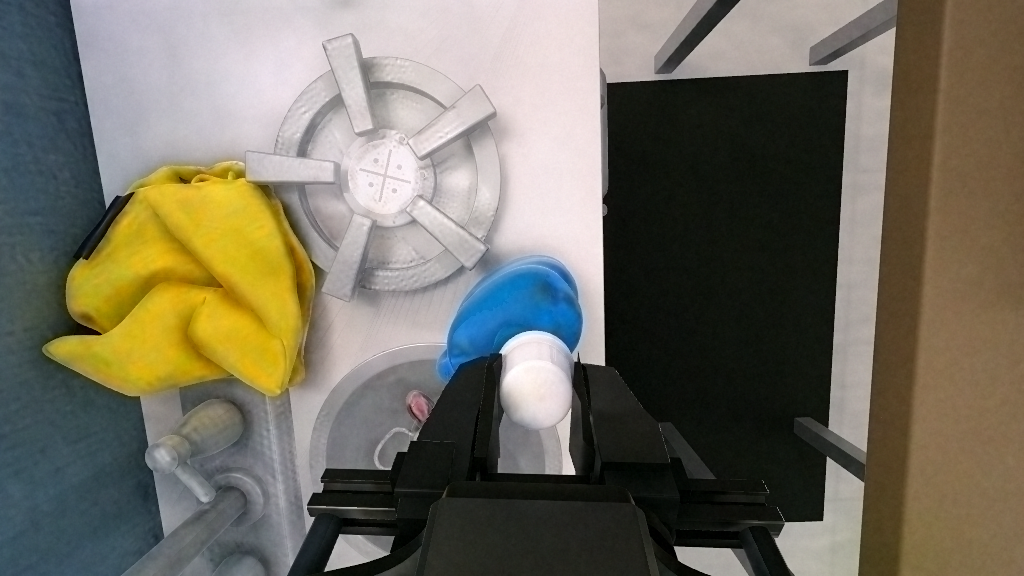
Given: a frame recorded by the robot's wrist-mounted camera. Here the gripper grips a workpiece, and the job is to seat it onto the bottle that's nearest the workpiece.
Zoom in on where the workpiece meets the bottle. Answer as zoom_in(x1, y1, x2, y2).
zoom_in(450, 300, 600, 450)
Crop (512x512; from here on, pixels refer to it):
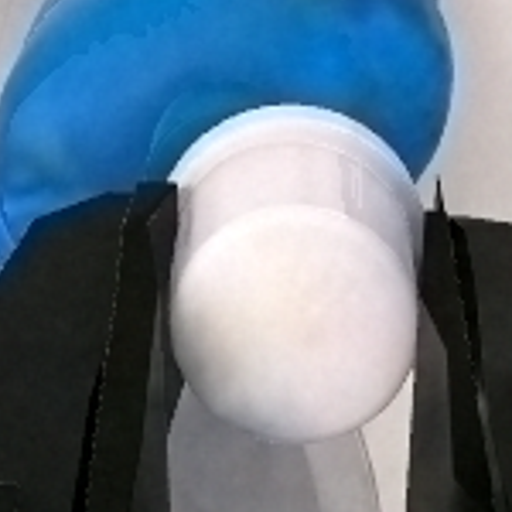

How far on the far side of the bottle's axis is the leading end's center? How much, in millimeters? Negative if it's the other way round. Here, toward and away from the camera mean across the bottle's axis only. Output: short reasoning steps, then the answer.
Leading end at (290, 233), bottle at (224, 186)
Gap along the axis ≈ 0.9 mm
Pushed straight on, it lands at (289, 230)
Its miss has a component of 46.8 px farther from the camera
Scale that way ≈ 10.09 px/mm
Offset = 46.8 / 10.09 = 4.6 mm
So: 4.6

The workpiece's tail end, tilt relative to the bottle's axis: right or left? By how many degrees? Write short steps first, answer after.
Leading end at (290, 233)
20 mm back along its center line: (294, 313)
If it were straight, that would be at (299, 313)
The difference has a component of 5.6 px left
At about 12.3 px/mm, that's 5.6 / 12.3 = 0.5 mm
Its tail end leans asin(0.5 / 20) = 1° that way, so its leading end points right
So: Left, 1°

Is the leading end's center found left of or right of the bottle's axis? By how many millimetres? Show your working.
Leading end at (290, 233), bottle at (224, 186)
Gap along the axis ≈ 0.9 mm
Pushed straight on, it lands at (289, 230)
Its miss has a component of 62.3 px right
Scale that way ≈ 10.42 px/mm
Offset = 62.3 / 10.42 = 6.0 mm
So: Right, 6.0 mm

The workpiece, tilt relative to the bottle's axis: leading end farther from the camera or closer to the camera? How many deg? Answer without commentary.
0°

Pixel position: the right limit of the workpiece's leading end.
(424, 227)

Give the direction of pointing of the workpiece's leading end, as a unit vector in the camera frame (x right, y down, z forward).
[0.04, -0.13, 0.99]

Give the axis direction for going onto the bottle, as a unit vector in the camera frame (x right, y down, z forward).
[0.02, -0.13, 0.99]

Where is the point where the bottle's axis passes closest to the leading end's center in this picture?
(224, 189)

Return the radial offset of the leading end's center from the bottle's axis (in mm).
7.6 mm
